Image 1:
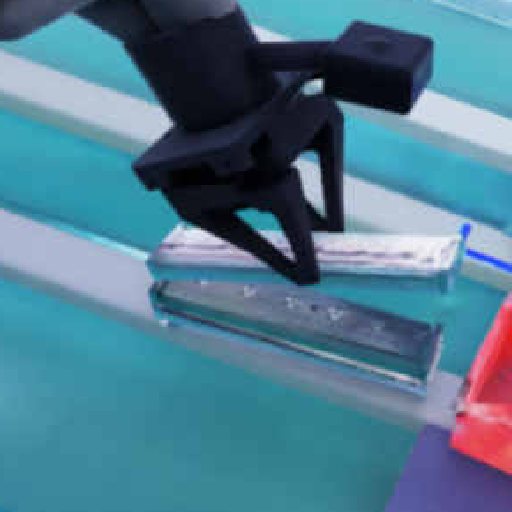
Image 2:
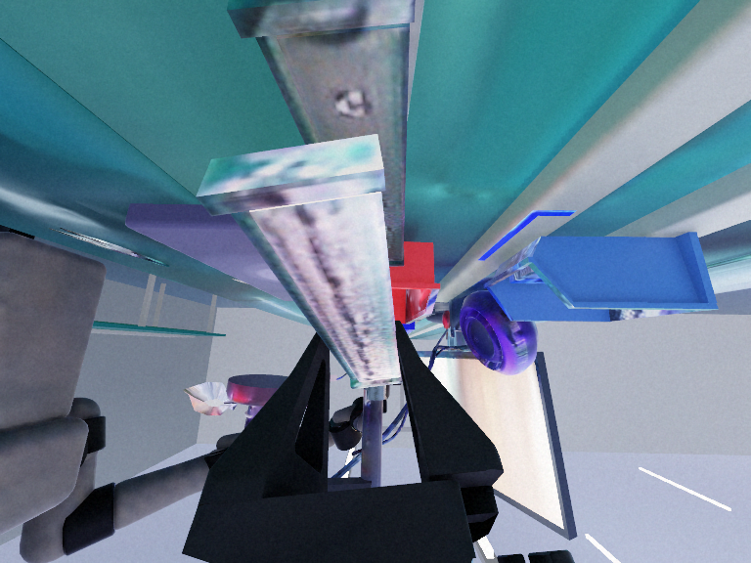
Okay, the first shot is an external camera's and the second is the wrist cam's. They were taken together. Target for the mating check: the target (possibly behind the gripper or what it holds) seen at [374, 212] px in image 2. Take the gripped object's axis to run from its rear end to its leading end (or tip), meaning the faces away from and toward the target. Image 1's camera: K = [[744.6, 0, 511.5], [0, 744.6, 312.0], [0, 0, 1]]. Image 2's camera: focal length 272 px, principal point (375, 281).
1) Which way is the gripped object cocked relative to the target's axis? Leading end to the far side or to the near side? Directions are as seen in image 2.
Far side
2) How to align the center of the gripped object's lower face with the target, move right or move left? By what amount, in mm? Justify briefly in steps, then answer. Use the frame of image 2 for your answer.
Leading end at (356, 318), target at (374, 212)
Gap along the axis ≈ 55.6 mm
Pushed straight on, it lands at (360, 219)
Its miss has a component of 14.6 px left
Scale that way ≈ 1.82 px/mm
Offset = 14.6 / 1.82 = 8.0 mm
Final answer: Right, 8.0 mm
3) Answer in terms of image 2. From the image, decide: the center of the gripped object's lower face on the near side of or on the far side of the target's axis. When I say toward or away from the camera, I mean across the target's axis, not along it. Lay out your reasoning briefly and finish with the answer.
Image 2: leading end at (356, 318), target at (374, 212)
Image 1: leading end at (308, 265), target at (302, 306)
Let g be the gap along the axis, d the offset away from image 2's camera, and s the offset to the right in image 2
s ≈ -8.0 mm
In image 2 it looks 53.2 mm out along the axis: 0.88 g + 0.47 d + 0.01 s = 53.2
In image 1 it looks 3.9 mm across the axis (right is positive): 0.87 d + 0.5 s = 3.9
Solving: g = 55.7 mm, d = 9.1 mm
Final answer: Far side
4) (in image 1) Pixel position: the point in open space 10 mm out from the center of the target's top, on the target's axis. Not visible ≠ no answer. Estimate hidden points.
(302, 297)
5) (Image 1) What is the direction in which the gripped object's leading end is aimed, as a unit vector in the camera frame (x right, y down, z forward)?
[0.10, 0.75, 0.65]
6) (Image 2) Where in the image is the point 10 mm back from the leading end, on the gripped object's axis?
(357, 336)
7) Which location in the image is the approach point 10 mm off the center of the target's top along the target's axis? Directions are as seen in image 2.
(374, 229)
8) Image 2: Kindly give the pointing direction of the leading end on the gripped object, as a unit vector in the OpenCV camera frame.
[-0.09, -0.83, 0.55]
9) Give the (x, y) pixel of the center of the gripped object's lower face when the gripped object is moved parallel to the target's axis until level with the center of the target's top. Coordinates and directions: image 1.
(309, 320)
